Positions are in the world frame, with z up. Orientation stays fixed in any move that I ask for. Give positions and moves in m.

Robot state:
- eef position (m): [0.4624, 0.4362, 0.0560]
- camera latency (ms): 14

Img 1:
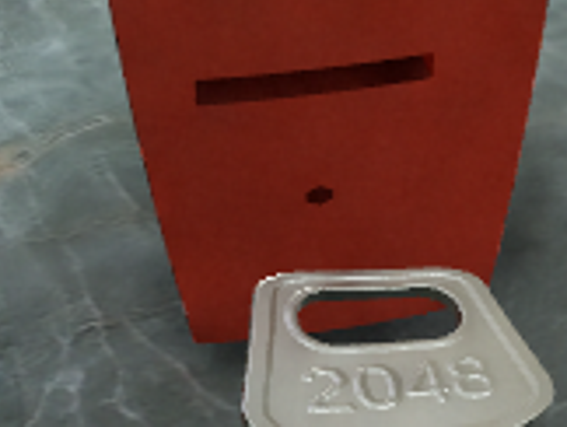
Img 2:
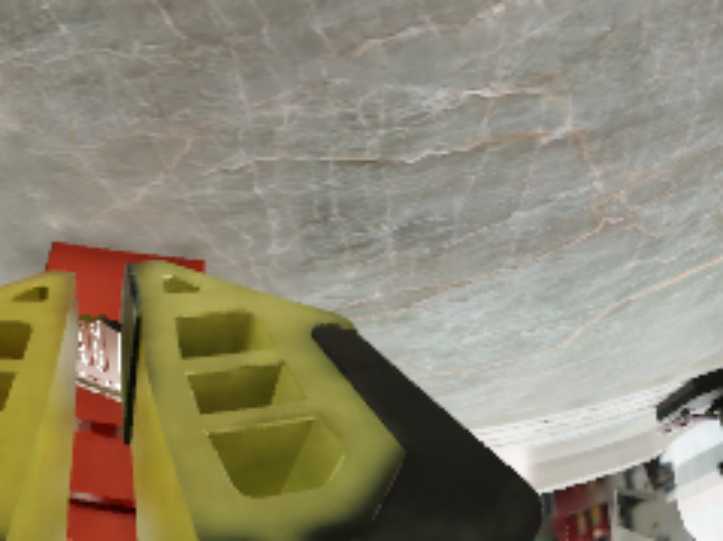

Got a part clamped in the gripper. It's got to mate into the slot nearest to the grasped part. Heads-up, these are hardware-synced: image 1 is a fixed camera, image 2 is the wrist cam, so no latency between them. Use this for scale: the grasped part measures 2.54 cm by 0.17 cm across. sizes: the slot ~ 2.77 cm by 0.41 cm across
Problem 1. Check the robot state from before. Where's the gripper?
[0.4624, 0.4362, 0.0560]
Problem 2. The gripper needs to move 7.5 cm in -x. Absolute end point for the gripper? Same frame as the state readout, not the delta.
[0.3874, 0.4362, 0.0560]
